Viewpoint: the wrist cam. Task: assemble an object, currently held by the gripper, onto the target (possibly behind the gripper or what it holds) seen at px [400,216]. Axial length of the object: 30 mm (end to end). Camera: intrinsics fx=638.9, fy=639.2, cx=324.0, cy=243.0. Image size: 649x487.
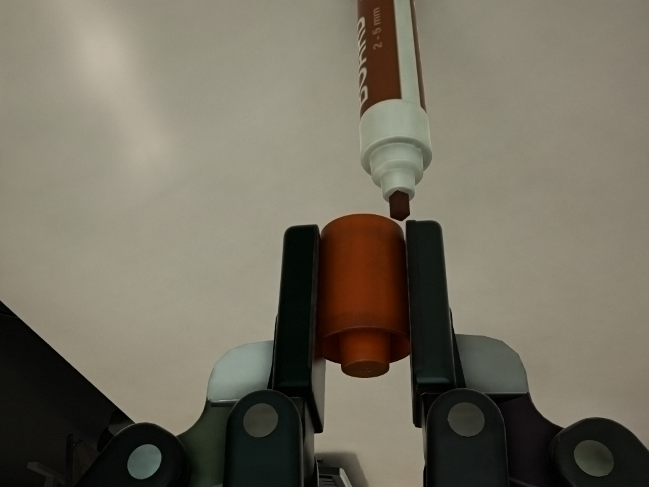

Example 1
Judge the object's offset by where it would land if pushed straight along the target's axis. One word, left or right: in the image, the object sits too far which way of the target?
left
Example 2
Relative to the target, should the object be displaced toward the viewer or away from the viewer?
Away from the viewer
